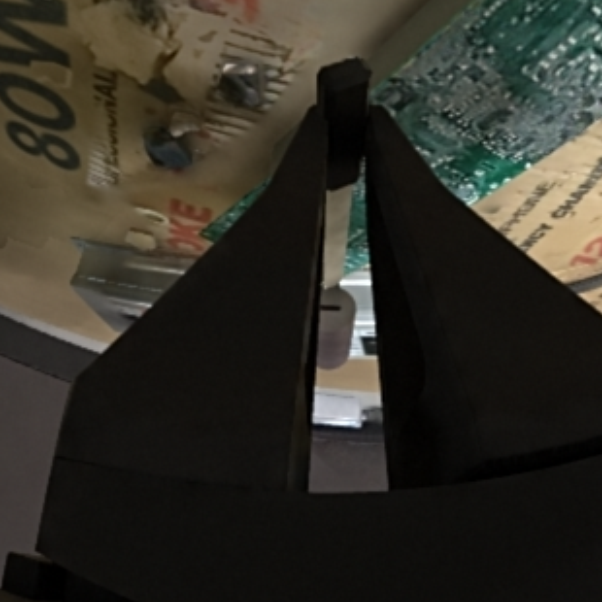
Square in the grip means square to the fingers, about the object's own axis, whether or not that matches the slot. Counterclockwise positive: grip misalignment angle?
+23.8°

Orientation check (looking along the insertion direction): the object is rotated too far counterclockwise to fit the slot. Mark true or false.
True

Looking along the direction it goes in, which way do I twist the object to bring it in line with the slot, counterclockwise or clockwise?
Twist it 27.9° clockwise.

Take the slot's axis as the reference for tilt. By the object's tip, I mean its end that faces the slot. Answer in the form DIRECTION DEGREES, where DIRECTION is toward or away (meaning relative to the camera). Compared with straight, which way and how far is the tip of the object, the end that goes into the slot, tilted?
away 5.3

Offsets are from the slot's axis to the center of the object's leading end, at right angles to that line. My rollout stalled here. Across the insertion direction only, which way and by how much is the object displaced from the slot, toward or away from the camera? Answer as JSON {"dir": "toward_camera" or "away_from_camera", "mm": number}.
{"dir": "away_from_camera", "mm": 7}

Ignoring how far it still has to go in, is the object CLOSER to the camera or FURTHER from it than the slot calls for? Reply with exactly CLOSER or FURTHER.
FURTHER
